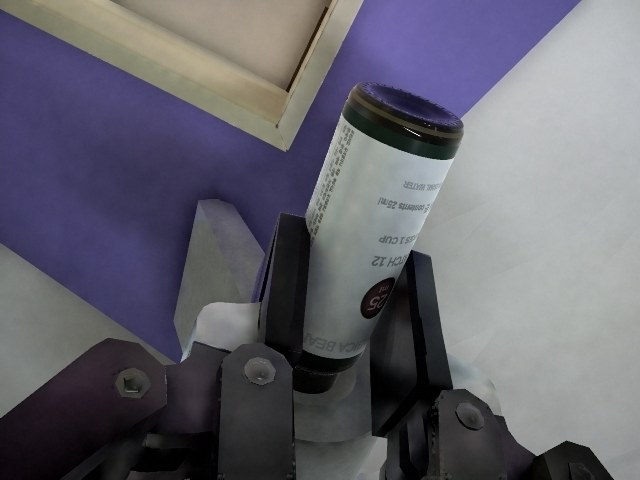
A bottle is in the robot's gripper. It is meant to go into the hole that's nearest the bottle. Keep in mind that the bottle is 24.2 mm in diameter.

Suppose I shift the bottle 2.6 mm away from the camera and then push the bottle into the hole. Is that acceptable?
Not yet. Swing the bottle's tail end 3.2 degrees toward the camera, pivoting on its leading end. Then make that move, and guide it straight in.
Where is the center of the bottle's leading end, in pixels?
(302,366)
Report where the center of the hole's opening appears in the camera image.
(304,362)
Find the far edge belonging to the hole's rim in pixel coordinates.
(316,330)
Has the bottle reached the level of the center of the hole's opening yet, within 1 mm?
yes
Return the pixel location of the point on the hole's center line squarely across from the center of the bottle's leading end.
(305,360)
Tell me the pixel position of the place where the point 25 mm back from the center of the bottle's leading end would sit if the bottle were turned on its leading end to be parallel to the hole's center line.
(331,289)
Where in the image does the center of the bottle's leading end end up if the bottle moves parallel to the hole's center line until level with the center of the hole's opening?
(301,368)
